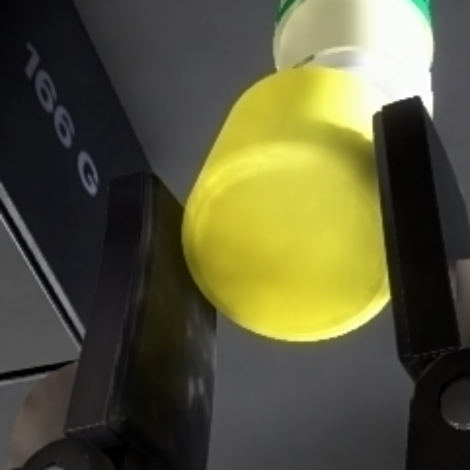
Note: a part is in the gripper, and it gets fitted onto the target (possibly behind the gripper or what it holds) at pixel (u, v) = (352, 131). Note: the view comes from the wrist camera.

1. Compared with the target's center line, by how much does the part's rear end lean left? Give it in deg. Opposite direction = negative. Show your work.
Leading end at (316,156)
20 mm back along its center line: (299,216)
If it were straight, that would be at (311,243)
The difference has a component of 12.2 px left
At about 7.04 px/mm, that's 12.2 / 7.04 = 1.7 mm
Its rear end leans asin(1.7 / 20) = 5° that way, so its leading end points right
Final answer: 5
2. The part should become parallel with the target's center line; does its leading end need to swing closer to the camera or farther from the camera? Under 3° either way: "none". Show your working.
If it were straight, the part would be seen about 38° from end-on
It's seen about 26° from end-on
Its rear end leans 38 - 26 = 12° closer to the camera, so its leading end points farther from the camera
Final answer: closer
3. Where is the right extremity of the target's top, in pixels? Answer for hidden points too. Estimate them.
(428,133)
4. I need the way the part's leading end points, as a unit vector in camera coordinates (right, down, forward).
[0.13, -0.35, 0.93]
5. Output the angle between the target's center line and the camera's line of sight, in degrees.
37°
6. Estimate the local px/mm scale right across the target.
6.1
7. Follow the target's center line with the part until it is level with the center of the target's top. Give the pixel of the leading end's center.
(317,130)
